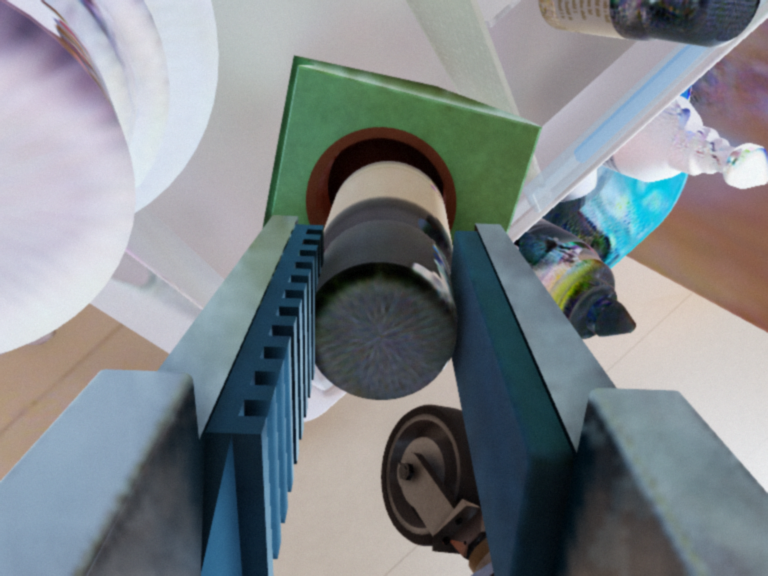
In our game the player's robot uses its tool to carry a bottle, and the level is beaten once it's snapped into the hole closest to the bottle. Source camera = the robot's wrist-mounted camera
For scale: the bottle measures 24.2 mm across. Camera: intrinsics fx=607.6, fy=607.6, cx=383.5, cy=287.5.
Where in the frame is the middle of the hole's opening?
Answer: [380, 204]
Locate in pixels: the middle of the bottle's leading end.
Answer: [388, 216]
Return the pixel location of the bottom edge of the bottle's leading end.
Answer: [388, 268]
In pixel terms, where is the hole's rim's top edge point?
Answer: [380, 137]
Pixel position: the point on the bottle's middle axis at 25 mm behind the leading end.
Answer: [386, 253]
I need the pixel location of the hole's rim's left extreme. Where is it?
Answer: [315, 203]
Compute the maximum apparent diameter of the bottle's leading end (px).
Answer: 112
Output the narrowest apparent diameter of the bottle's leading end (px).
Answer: 108
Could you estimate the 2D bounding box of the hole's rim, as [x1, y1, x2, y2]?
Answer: [316, 138, 446, 266]
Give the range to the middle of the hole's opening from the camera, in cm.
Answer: 13.4 cm
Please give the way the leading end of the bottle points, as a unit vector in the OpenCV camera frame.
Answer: [0.03, -0.38, 0.93]
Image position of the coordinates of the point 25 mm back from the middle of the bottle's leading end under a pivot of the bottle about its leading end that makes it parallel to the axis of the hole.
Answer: [381, 248]
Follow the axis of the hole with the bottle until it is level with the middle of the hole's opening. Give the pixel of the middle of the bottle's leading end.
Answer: [389, 213]
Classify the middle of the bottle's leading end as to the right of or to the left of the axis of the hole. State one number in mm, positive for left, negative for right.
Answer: -2
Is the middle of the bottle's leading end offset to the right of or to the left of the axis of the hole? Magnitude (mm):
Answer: 2 mm right
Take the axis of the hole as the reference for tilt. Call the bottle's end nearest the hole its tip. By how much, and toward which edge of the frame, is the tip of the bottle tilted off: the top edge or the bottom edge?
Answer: 2° toward the top edge
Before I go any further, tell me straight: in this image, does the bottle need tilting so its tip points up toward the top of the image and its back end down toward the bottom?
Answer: No
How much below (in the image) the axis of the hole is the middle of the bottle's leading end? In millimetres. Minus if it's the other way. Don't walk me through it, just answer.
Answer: +2
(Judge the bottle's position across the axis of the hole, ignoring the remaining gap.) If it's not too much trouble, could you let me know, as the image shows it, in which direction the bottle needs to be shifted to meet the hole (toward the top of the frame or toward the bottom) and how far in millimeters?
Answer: Toward the top of the frame, 2 mm
